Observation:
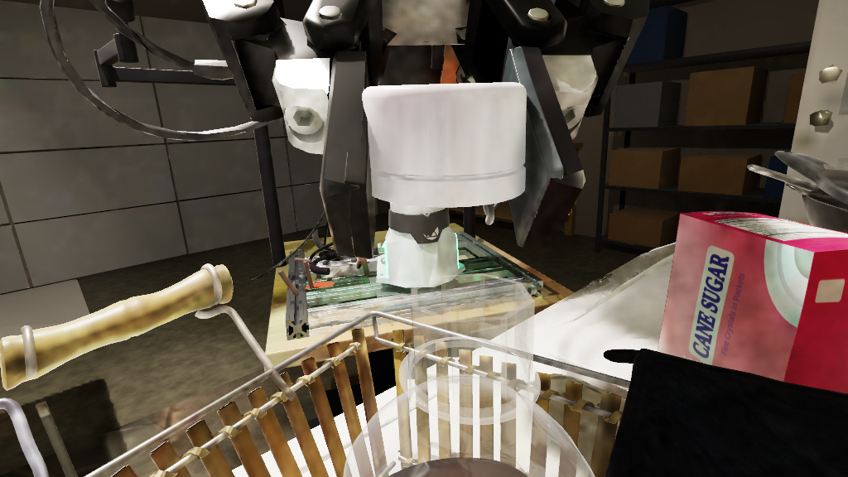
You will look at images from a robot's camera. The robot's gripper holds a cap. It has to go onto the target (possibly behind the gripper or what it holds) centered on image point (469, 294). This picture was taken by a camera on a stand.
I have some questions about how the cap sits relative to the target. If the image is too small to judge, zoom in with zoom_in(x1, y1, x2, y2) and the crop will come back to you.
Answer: zoom_in(250, 10, 650, 410)
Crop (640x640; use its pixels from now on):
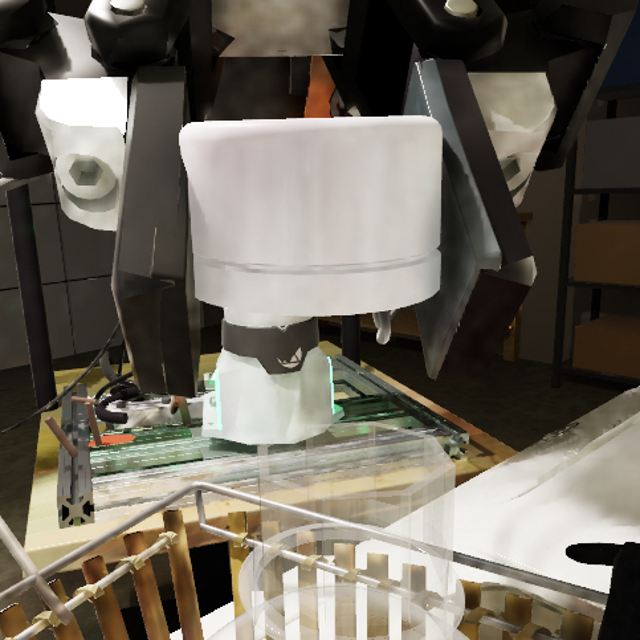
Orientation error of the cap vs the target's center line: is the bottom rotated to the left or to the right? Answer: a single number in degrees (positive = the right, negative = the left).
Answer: -1.3
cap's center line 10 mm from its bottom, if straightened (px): (308, 201)
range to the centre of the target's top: 9.0 cm
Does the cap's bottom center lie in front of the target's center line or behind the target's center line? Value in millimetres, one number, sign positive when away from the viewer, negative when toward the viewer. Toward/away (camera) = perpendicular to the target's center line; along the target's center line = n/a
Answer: 1.3
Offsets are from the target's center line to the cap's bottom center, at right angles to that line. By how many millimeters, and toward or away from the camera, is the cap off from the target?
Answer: 1.3 mm away from the camera.
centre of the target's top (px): (350, 455)
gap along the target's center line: 22.7 mm
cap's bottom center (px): (310, 283)
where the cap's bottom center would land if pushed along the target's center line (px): (315, 452)
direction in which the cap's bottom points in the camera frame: [0.03, 0.94, 0.34]
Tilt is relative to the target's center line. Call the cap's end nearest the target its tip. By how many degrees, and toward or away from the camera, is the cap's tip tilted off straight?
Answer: 4.3 degrees, away from the camera.
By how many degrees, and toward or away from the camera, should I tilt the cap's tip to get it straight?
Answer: 4.3 degrees, toward the camera.
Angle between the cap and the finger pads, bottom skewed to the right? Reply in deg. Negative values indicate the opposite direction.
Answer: 1.2
